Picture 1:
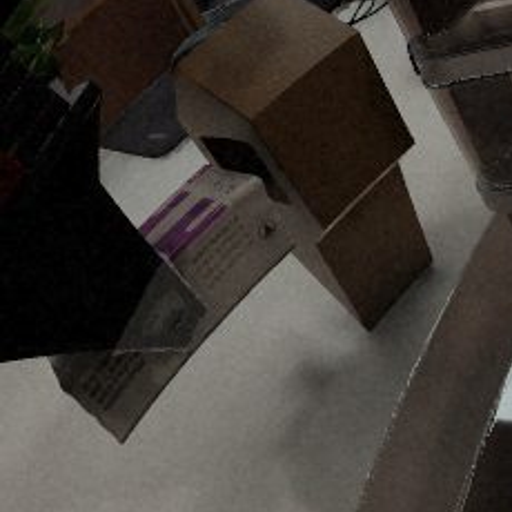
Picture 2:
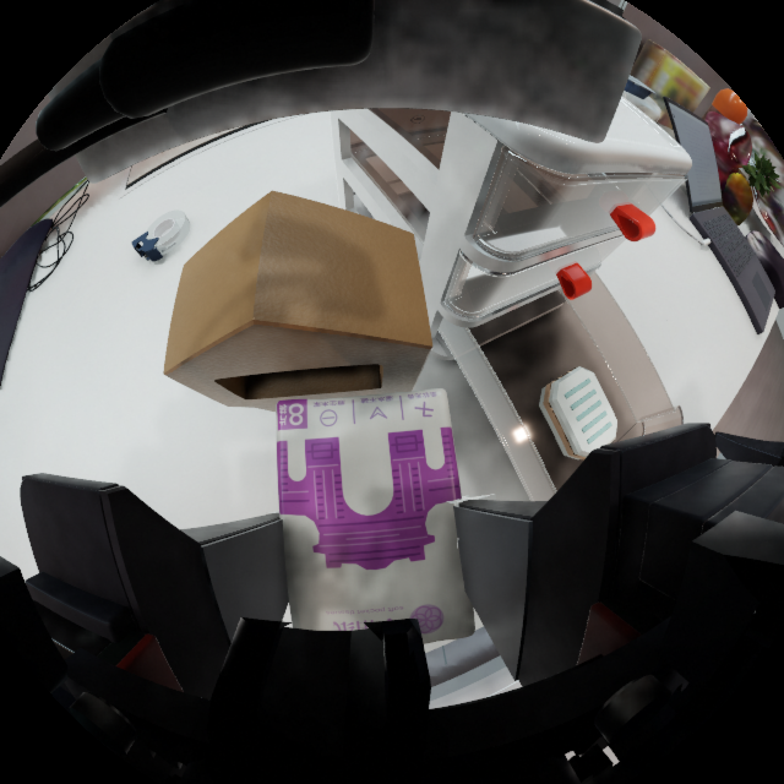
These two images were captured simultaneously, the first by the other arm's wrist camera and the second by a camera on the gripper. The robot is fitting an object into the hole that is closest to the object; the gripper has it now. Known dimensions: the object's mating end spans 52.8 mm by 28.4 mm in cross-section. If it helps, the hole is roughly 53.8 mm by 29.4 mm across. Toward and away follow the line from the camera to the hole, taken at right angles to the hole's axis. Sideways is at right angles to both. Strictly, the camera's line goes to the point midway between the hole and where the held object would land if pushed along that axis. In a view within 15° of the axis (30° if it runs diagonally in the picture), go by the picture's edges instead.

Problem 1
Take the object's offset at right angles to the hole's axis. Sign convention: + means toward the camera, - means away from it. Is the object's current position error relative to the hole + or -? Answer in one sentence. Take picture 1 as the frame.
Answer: The error is +.
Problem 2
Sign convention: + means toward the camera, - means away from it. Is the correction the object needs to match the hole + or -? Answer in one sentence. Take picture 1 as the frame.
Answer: The correction is -.
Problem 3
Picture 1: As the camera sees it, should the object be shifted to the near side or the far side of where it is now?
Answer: the far side
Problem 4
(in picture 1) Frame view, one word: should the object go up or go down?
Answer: up
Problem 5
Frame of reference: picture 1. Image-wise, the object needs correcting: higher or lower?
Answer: Higher
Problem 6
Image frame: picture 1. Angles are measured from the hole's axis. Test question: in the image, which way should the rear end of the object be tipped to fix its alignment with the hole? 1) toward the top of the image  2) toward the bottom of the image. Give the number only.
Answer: 2
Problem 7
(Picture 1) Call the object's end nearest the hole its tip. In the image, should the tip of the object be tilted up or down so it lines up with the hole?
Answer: up
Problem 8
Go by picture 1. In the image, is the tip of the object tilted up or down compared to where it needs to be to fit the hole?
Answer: down
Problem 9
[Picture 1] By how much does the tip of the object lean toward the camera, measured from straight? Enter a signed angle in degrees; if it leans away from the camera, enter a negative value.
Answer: -2°
